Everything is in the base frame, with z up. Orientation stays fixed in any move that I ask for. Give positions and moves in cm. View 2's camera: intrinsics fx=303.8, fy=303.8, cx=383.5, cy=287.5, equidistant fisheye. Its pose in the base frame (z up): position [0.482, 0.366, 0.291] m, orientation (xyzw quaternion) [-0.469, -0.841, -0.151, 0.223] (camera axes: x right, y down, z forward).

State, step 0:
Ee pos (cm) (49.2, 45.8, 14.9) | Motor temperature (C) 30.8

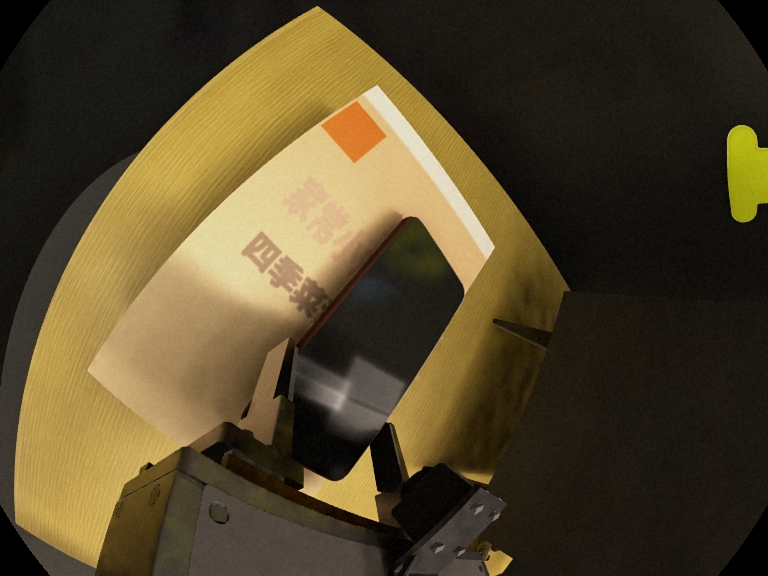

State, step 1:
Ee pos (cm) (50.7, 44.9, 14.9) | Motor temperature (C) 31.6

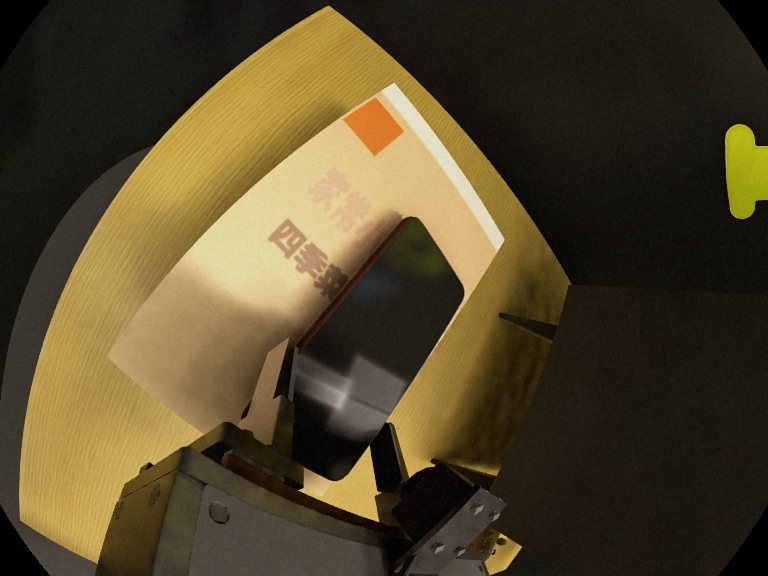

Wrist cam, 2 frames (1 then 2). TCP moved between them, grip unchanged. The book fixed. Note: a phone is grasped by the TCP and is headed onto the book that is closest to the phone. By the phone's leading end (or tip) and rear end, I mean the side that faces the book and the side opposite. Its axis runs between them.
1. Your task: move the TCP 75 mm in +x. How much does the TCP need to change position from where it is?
(7.5, 0.0, 0.0)
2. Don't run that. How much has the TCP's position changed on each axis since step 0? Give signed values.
(1.5, -0.9, 0.0)
